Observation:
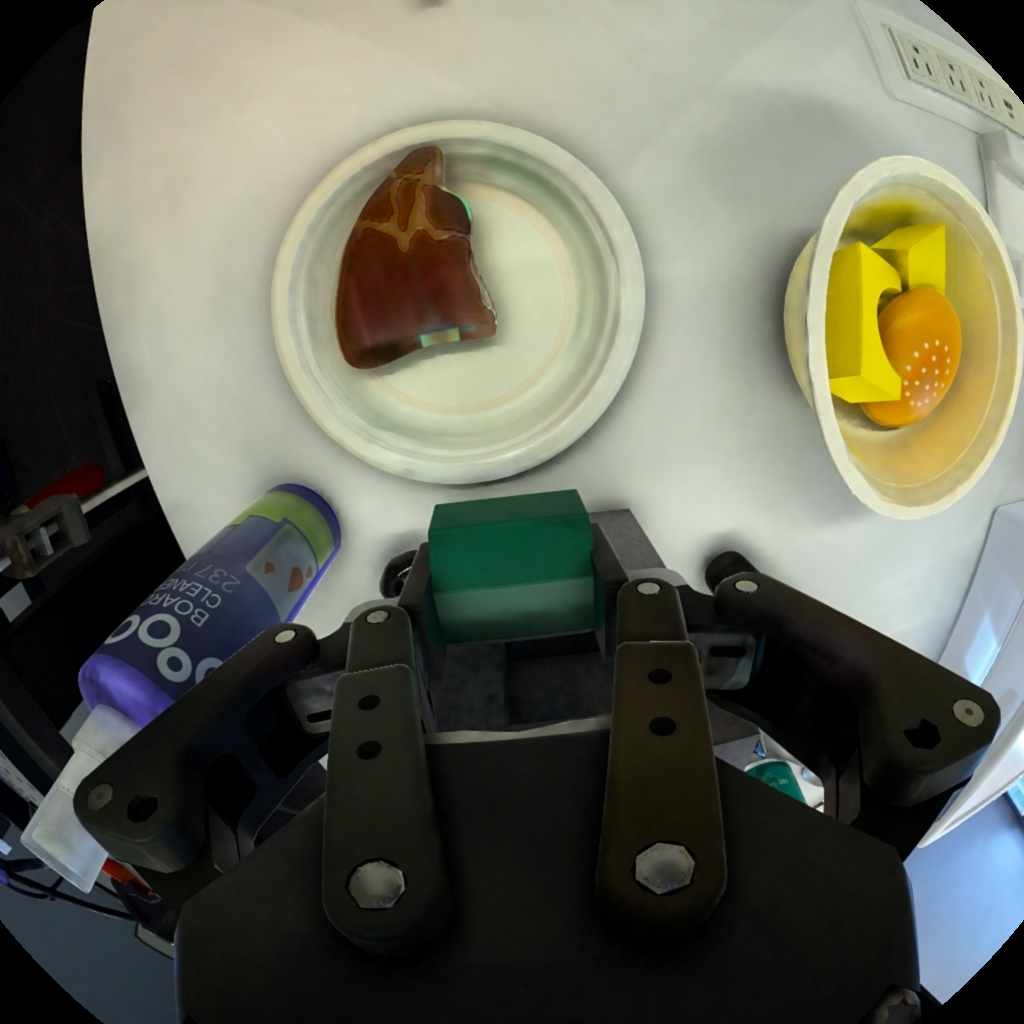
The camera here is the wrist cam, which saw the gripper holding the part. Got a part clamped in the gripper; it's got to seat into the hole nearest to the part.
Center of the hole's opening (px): (575, 663)
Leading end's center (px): (520, 623)
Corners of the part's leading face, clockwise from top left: (456, 611), (580, 597), (591, 635), (452, 650)
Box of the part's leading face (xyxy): [452, 597, 591, 650]
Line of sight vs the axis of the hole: 46 degrees
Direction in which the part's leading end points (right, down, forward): [0.10, 0.90, 0.42]
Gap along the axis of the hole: 4 mm
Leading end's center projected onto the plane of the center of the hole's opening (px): (521, 634)
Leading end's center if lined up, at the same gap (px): (575, 652)
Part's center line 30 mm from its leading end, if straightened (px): (509, 535)

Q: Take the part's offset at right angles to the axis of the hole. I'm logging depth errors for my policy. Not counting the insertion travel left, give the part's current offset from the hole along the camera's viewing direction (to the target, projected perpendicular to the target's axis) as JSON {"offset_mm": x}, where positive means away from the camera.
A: {"offset_mm": 15}

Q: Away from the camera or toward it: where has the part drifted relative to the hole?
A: Away from it

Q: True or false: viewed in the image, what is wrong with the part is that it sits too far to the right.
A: False

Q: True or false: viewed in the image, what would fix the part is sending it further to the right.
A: True

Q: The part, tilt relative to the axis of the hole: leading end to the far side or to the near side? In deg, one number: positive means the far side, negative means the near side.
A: 1
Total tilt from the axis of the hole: 1 degree
